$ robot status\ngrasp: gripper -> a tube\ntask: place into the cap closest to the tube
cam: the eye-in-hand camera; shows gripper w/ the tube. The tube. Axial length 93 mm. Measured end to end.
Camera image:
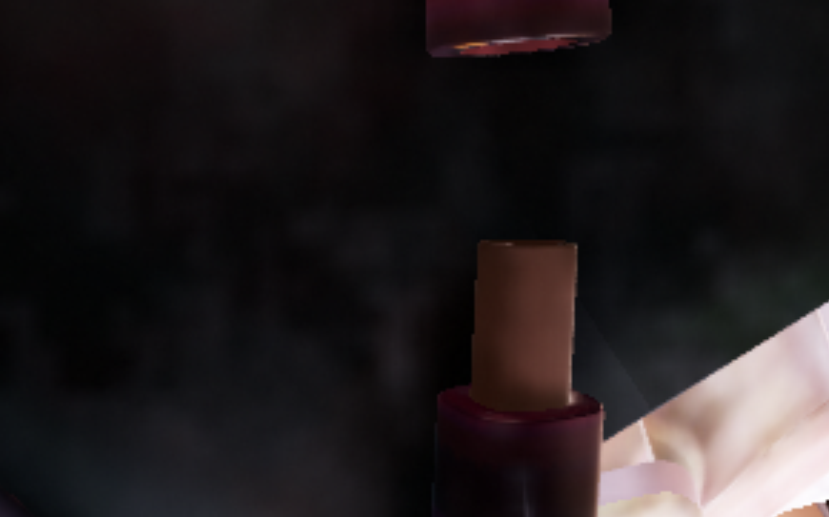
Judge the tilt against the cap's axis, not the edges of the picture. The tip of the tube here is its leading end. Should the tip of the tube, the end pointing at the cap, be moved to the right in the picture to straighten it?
No

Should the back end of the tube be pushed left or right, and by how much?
Right, 5°

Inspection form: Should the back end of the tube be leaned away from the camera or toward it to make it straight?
The back end should be leaned 5° away from the camera.
